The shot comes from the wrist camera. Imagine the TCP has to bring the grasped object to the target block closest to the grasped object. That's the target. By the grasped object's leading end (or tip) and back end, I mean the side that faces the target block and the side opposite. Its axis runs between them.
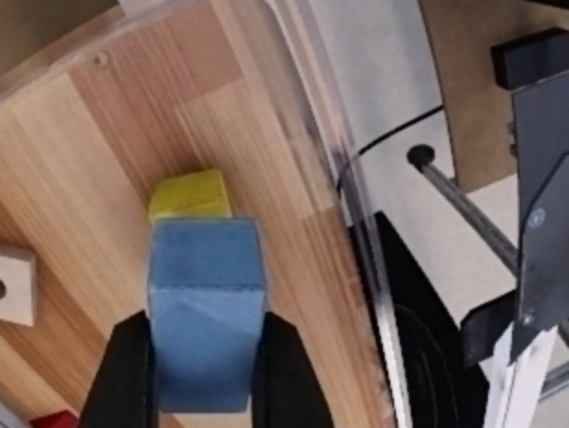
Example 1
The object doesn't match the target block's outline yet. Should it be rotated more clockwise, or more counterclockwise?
It should be rotated more counterclockwise.
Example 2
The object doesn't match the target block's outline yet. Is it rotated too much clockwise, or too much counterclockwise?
It's rotated too much clockwise.
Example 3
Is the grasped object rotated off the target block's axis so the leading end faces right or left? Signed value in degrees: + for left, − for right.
0
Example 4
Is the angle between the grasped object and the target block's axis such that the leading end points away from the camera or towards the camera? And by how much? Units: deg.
Towards, 5°
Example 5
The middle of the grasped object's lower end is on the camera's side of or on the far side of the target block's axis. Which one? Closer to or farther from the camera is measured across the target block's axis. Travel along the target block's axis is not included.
Camera's side
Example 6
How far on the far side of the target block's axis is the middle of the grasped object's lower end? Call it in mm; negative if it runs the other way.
-12.5
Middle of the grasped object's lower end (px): (203,290)
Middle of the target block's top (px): (204,271)
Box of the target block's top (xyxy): [146, 197, 252, 330]
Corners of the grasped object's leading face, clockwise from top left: (154,215), (256,216), (240,346), (163,346)
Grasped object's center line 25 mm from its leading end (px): (205,351)
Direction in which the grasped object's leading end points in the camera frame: [-0.01, -0.62, 0.78]
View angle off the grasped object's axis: 45°
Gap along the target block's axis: 27.0 mm
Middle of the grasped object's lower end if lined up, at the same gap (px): (205,318)
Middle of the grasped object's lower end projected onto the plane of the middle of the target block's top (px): (202,245)
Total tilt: 5°
